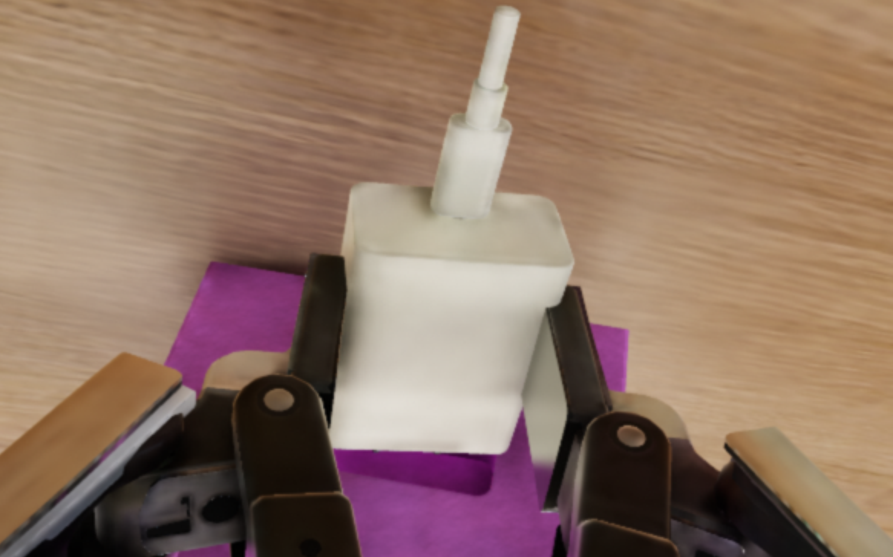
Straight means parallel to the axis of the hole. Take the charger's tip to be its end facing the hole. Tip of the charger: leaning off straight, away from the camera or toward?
Toward

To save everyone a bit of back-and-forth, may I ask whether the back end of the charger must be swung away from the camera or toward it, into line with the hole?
Toward

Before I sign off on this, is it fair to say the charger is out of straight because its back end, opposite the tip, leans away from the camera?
Yes

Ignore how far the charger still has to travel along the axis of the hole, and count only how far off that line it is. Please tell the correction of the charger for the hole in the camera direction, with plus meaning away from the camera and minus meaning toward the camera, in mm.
+3.6 mm

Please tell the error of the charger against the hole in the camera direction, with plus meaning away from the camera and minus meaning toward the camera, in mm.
-3.6 mm

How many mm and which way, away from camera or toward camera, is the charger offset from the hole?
3.6 mm toward the camera.

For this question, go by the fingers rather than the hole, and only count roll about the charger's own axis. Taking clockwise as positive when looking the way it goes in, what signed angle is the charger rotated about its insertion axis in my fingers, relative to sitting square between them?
-7°

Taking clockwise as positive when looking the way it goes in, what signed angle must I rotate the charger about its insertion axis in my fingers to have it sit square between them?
7°

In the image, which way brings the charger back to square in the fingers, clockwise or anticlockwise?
clockwise

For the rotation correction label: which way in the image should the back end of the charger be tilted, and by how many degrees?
Left, 8°

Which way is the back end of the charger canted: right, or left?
It's canted right.

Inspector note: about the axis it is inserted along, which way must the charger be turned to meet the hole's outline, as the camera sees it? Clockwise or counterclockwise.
clockwise
